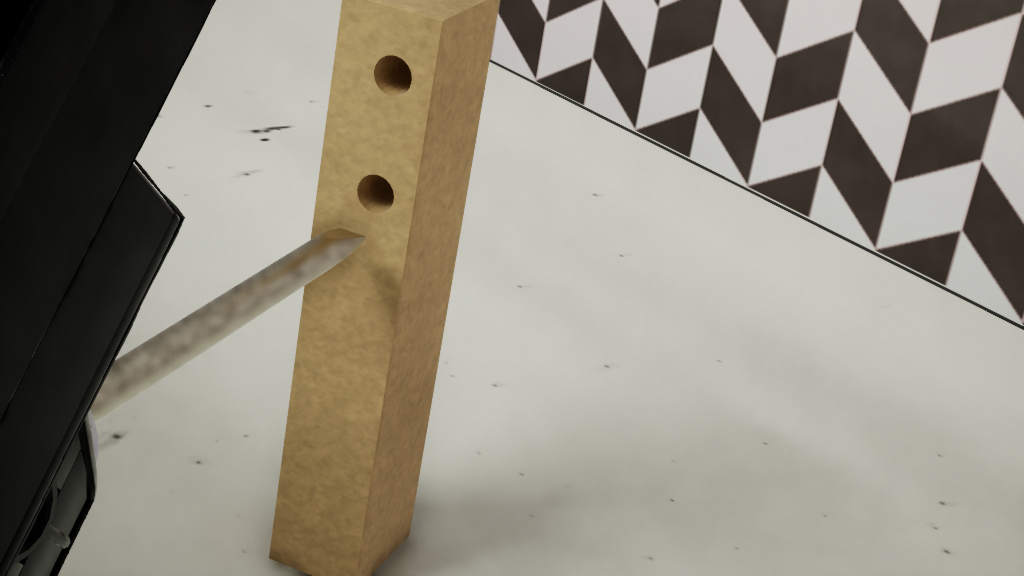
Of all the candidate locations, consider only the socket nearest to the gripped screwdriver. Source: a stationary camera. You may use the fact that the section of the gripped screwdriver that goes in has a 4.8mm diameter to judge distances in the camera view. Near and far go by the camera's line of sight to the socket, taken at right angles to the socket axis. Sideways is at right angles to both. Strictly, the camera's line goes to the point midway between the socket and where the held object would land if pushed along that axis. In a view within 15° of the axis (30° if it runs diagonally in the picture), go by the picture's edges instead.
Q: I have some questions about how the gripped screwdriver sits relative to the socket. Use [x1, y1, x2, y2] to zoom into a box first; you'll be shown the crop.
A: [230, 100, 440, 310]
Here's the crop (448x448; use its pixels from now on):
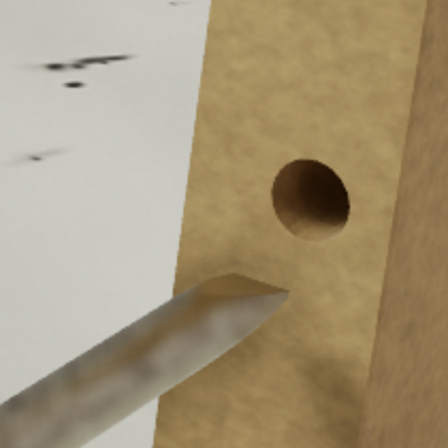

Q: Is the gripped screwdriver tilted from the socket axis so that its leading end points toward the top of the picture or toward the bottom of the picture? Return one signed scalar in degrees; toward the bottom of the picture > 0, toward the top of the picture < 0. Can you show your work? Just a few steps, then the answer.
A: Leading end at (260, 285)
30 mm back along its center line: (31, 432)
If it were straight, that would be at (31, 436)
The difference has a component of 3.3 px toward the top of the picture
At about 16.76 px/mm, that's 3.3 / 16.76 = 0.2 mm
Its back end leans asin(0.2 / 30) = 0° that way
Answer: 0

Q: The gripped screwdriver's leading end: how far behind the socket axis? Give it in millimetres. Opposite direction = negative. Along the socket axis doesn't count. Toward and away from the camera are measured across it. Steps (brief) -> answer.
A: Leading end at (260, 285), socket at (310, 200)
Gap along the axis ≈ 5.4 mm
Pushed straight in, it lands at (297, 262)
Its miss has a component of 44.1 px away from the viewer
Scale that way ≈ 12.52 px/mm
Offset = 44.1 / 12.52 = 3.5 mm
Answer: 3.5

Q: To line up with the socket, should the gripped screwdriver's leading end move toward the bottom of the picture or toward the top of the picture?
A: Up

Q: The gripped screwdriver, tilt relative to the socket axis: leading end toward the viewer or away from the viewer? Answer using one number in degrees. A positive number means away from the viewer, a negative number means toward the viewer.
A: 0

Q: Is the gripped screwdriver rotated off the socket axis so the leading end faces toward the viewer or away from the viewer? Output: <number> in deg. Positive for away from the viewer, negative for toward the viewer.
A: 0
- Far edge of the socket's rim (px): (279, 220)
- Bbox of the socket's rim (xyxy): [271, 158, 349, 242]
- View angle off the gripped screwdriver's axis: 33°
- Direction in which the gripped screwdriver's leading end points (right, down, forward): [0.38, -0.32, 0.87]
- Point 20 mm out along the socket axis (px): (168, 289)
